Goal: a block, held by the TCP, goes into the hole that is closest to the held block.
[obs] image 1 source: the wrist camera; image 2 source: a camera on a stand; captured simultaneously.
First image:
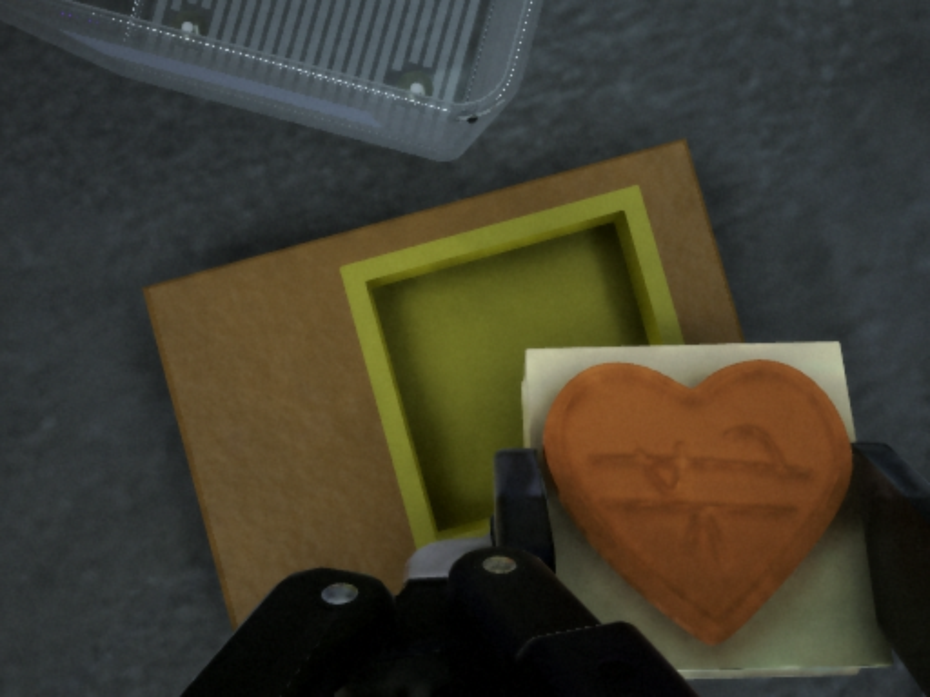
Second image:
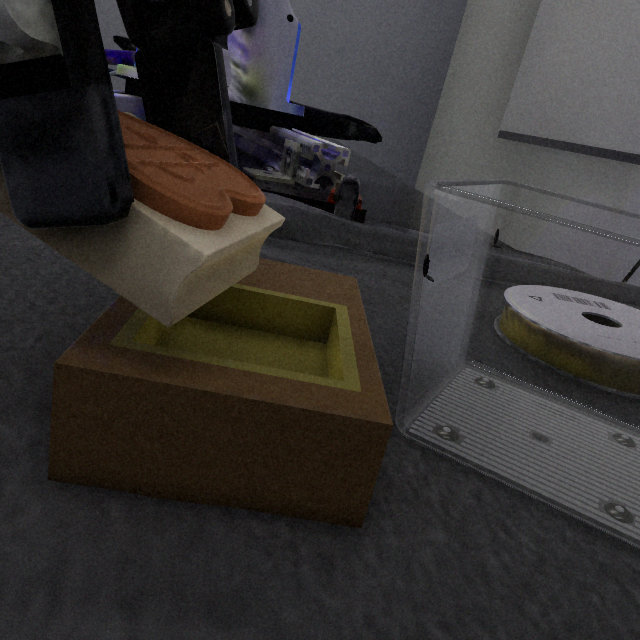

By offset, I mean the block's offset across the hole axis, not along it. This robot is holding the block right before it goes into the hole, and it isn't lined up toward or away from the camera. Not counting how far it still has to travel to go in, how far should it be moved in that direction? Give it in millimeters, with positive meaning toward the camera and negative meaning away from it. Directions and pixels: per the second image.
-11.2 mm
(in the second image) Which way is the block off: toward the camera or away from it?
Toward the camera, 11.2 mm.
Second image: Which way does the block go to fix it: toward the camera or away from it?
Away from the camera, 11.2 mm.
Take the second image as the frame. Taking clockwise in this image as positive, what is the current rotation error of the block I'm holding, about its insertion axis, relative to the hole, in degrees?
+14°
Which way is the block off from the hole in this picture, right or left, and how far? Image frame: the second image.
Left, 32.8 mm
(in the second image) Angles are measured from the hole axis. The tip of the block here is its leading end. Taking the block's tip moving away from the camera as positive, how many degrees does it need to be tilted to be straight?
-7°
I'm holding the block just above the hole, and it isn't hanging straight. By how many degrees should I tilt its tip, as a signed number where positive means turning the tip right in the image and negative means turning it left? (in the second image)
18°
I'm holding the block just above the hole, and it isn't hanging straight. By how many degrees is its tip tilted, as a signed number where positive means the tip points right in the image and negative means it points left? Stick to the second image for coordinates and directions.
-18°
